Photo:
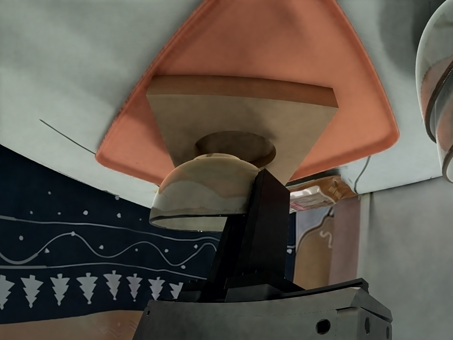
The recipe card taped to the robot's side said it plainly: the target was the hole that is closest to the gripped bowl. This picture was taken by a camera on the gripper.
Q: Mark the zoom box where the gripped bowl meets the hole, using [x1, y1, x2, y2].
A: [110, 70, 300, 260]
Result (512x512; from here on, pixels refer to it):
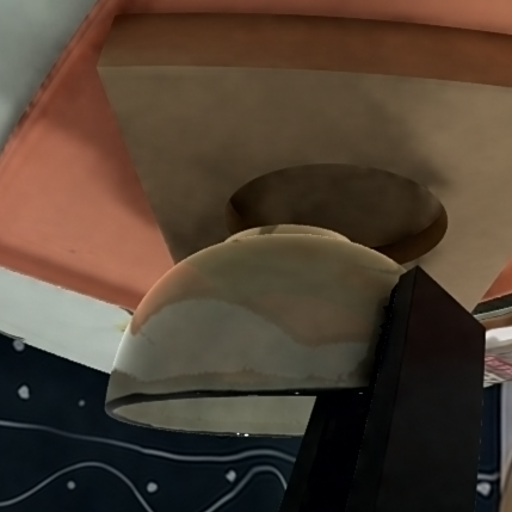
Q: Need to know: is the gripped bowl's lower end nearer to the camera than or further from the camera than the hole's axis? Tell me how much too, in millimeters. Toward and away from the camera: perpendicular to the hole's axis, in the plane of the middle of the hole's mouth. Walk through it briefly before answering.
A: Leading end at [287, 252], hole at [335, 227]
Gap along the axis ≈ 7.4 mm
Pushed straight in, it lands at [288, 232]
Its miss has a component of 8.5 px further from the camera
Scale that way ≈ 1.37 px/mm
Offset = 8.5 / 1.37 = 6.2 mm
Final answer: 6.2 mm further
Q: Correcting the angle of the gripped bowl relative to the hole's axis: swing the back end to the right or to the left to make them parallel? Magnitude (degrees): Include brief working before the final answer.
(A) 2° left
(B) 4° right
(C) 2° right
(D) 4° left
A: Leading end at [287, 252]
50 mm back along its center line: [288, 397]
If it were straight, that would be at [277, 395]
The difference has a component of 11.2 px to the right
At about 3.17 px/mm, that's 11.2 / 3.17 = 3.5 mm
Its back end leans asin(3.5 / 50) = 4° that way, so its leading end points to the left
Final answer: D
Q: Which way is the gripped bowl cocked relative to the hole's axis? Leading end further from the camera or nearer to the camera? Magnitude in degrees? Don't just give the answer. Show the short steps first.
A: If it were straight, the gripped bowl would be seen about 64° from end-on
It's seen about 68° from end-on
Its back end leans 68 - 64 = 4° further from the camera, so its leading end points nearer to the camera
Final answer: 4° nearer
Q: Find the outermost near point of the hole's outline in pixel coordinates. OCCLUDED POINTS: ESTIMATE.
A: [343, 163]
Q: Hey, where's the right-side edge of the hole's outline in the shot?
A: [445, 233]
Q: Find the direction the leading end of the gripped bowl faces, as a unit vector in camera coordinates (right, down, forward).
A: [-0.02, -0.94, 0.35]
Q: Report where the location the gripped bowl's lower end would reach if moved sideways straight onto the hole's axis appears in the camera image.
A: [335, 246]
